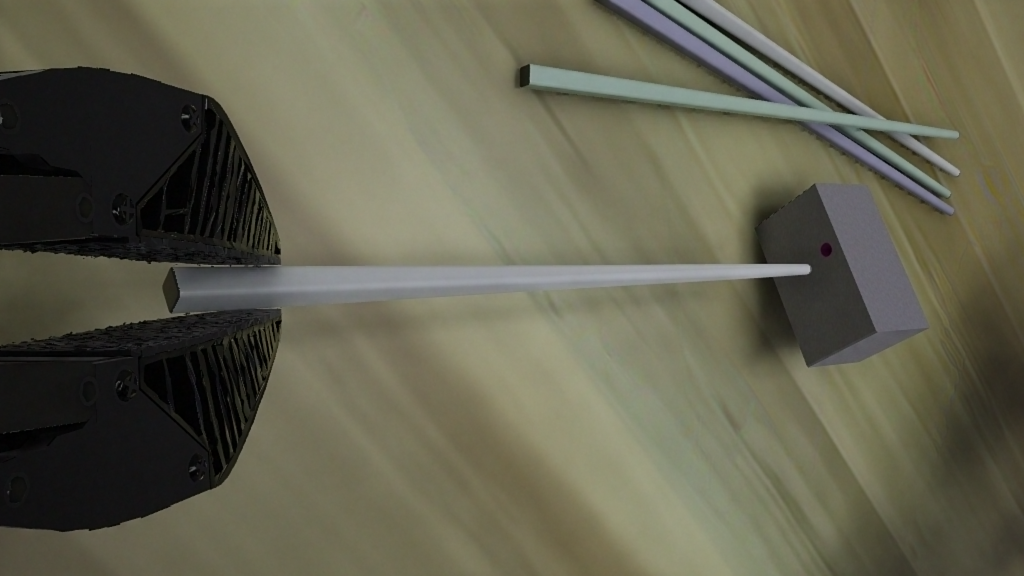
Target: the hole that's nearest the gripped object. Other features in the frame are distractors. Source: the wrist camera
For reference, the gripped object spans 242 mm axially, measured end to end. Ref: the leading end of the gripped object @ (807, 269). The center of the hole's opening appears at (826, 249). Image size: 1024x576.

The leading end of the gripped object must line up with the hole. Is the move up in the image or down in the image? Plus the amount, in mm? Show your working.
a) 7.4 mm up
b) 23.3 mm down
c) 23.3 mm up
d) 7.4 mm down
Leading end at (807, 269), hole at (826, 249)
Gap along the axis ≈ 17.1 mm
Pushed straight in, it lands at (837, 268)
Its miss has a component of 18.8 px down in the image
Scale that way ≈ 2.54 px/mm
Offset = 18.8 / 2.54 = 7.4 mm
So: a
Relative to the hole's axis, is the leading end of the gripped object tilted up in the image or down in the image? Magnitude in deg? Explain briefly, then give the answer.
Leading end at (807, 269)
50 mm back along its center line: (728, 271)
If it were straight, that would be at (708, 272)
The difference has a component of 0.1 px up in the image
At about 2.86 px/mm, that's 0.1 / 2.86 = 0.0 mm
Its back end leans asin(0.0 / 50) = 0° that way
So: 0 degrees
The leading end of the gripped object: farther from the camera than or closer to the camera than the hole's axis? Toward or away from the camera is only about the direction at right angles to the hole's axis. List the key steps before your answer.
Leading end at (807, 269), hole at (826, 249)
Gap along the axis ≈ 17.1 mm
Pushed straight in, it lands at (837, 268)
Its miss has a component of 11.4 px closer to the camera
Scale that way ≈ 2.06 px/mm
Offset = 11.4 / 2.06 = 5.5 mm
So: Closer
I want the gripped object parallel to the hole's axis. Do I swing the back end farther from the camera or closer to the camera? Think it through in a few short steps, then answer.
If it were straight, the gripped object would be seen about 42° from end-on
It's seen about 31° from end-on
Its back end leans 42 - 31 = 11° closer to the camera, so its leading end points farther from the camera
So: Farther
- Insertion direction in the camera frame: [0.86, -0.03, 0.50]
